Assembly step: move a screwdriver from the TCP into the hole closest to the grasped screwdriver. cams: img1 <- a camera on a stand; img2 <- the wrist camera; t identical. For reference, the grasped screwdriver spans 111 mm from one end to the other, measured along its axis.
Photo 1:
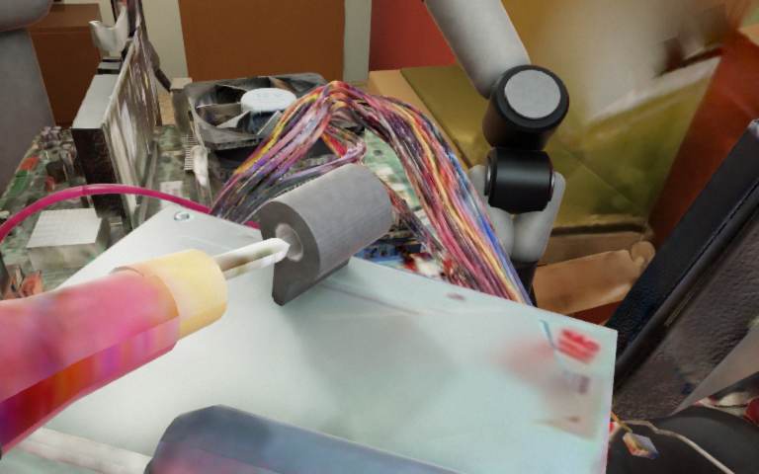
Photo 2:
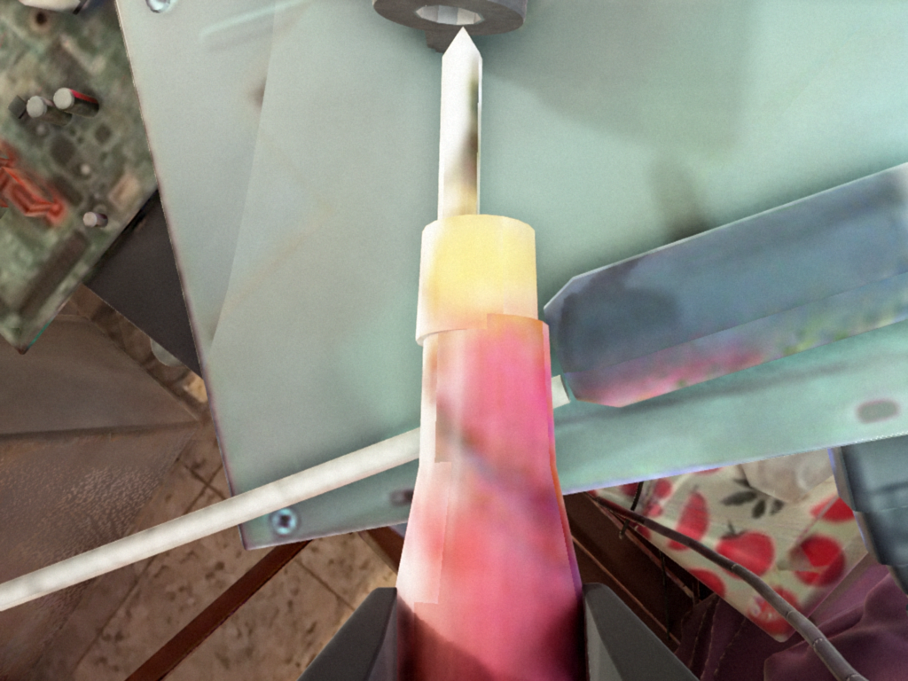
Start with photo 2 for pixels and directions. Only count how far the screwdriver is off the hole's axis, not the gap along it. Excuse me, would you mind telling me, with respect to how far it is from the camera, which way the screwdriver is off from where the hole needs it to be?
Too near the camera
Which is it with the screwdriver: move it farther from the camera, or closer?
Move it farther from the camera, 2.2 mm.
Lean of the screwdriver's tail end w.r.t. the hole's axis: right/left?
Right
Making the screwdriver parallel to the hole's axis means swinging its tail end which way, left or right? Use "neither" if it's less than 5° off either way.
neither
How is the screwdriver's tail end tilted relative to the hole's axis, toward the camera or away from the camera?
Toward
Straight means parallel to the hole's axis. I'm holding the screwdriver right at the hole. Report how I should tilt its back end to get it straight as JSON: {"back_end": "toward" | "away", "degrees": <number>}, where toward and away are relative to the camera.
{"back_end": "away", "degrees": 18.3}
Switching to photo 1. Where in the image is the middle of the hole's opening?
(288, 242)
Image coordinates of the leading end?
(290, 244)
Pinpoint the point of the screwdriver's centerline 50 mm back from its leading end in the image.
(102, 310)
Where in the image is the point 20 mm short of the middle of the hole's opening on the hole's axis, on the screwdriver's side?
(221, 279)
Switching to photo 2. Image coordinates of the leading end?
(462, 26)
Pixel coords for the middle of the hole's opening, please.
(448, 15)
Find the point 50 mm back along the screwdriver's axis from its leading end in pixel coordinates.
(456, 370)
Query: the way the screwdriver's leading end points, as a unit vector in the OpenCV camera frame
[0.02, -0.98, 0.22]
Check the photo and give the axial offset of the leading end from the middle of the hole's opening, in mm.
1.9 mm
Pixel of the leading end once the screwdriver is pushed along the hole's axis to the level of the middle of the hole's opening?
(464, 12)
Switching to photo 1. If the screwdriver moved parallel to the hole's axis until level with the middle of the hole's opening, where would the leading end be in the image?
(295, 241)
